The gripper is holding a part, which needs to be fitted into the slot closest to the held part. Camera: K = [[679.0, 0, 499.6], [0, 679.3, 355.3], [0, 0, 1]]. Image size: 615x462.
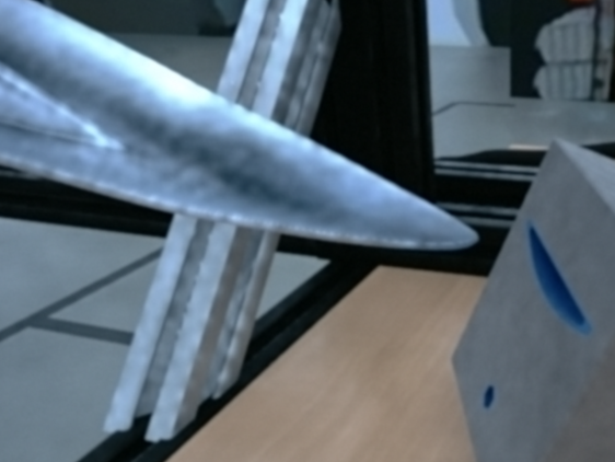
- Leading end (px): (477, 237)
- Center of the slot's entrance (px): (549, 279)
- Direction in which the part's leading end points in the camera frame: [0.87, 0.17, 0.46]
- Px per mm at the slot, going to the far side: 2.6
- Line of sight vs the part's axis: 67.0°
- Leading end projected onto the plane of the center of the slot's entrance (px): (558, 264)
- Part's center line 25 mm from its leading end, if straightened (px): (311, 184)
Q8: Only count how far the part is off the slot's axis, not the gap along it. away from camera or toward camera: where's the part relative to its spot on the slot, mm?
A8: toward camera, 1.5 mm
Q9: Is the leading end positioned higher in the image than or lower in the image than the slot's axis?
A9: Higher
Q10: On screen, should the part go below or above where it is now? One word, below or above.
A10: below
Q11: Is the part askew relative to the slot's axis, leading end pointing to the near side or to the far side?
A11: Far side
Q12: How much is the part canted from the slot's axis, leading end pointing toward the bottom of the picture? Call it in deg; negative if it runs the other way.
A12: -1.9
